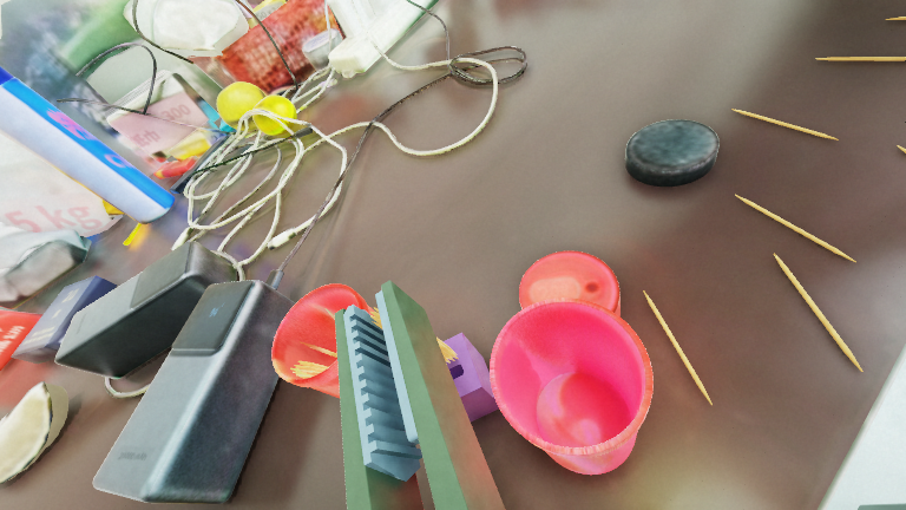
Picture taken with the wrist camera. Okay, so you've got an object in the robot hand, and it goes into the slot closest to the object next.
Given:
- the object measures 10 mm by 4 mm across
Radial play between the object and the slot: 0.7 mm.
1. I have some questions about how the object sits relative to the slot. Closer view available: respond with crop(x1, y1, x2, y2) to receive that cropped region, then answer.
crop(390, 330, 510, 450)
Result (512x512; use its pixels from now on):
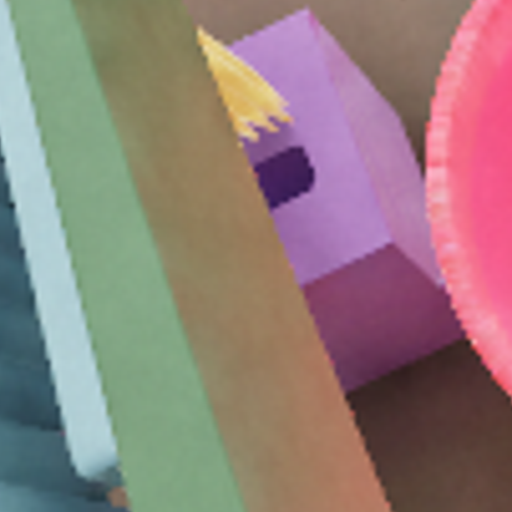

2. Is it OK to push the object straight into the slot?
Not yet. Tilt the object's rear end 3° right and 2° up in the image, pivoting on its leading end. Shift the object 0.0005 m left and 0.0048 m down in the image. Then guide it straight in.

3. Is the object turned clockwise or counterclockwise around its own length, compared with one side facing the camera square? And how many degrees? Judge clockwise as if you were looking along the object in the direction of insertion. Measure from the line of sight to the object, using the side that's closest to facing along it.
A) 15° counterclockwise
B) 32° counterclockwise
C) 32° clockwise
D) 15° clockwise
C

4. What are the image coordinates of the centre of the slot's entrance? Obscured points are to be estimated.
x=264, y=186

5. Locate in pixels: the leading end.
x=258, y=131

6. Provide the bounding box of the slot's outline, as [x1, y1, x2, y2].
[211, 140, 319, 232]

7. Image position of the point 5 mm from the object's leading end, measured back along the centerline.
x=238, y=118

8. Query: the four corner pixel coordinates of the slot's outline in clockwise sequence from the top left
x=211, y=185, x=303, y=140, x=319, y=186, x=224, y=232

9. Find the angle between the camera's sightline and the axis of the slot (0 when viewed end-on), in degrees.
27°

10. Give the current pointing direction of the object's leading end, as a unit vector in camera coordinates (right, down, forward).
[0.41, 0.52, 0.75]

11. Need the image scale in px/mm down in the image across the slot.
9.3

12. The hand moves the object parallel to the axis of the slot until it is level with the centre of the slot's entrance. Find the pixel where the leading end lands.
x=269, y=141

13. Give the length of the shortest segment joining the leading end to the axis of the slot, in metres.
0.0048 m
